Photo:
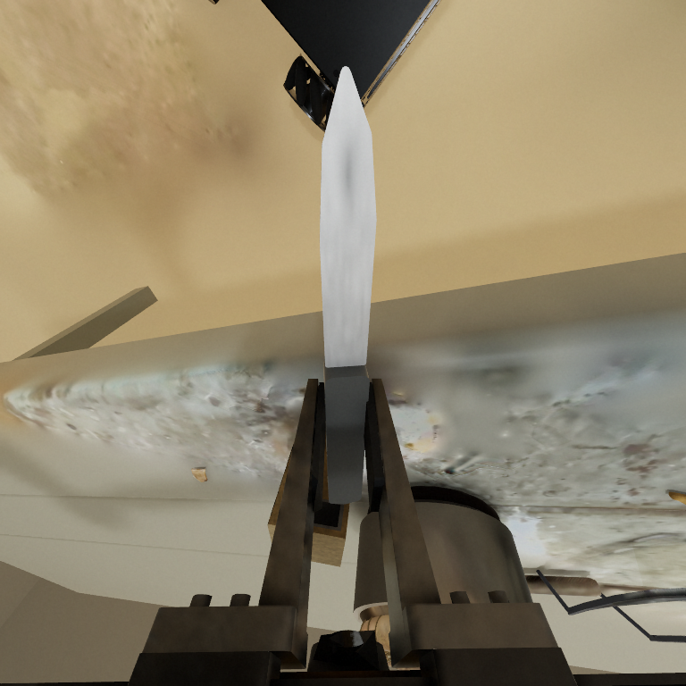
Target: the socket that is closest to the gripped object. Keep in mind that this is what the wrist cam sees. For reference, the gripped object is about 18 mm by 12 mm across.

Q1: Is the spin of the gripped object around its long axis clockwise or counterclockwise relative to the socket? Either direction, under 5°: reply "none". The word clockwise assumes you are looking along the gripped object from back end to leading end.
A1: counterclockwise
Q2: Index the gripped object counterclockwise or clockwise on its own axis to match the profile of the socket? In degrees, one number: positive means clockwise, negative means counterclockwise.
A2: +13.9
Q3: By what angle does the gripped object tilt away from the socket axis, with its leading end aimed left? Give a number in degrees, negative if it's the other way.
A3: -3.6
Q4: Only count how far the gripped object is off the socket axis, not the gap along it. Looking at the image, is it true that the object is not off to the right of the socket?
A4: No
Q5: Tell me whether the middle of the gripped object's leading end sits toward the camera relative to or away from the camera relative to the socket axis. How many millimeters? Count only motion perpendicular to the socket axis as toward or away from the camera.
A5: away, 2.5 mm
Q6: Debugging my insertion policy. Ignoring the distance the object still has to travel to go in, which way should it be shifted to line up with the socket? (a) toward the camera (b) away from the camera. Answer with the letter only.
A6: a
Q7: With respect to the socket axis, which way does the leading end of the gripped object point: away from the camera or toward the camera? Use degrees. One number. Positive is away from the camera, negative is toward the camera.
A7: +0.3
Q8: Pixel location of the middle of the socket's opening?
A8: (324, 513)
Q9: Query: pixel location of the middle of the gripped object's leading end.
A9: (343, 493)
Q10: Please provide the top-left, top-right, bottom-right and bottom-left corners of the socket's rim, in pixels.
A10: (311, 499), (340, 504), (337, 527), (306, 521)
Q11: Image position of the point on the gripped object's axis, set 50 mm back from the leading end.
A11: (344, 442)
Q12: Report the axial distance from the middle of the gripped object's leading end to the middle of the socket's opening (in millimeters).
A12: 23.0 mm
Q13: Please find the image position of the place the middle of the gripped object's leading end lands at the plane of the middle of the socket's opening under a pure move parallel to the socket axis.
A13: (341, 510)
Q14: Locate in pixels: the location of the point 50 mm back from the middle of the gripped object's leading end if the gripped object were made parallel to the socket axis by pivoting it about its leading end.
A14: (351, 442)
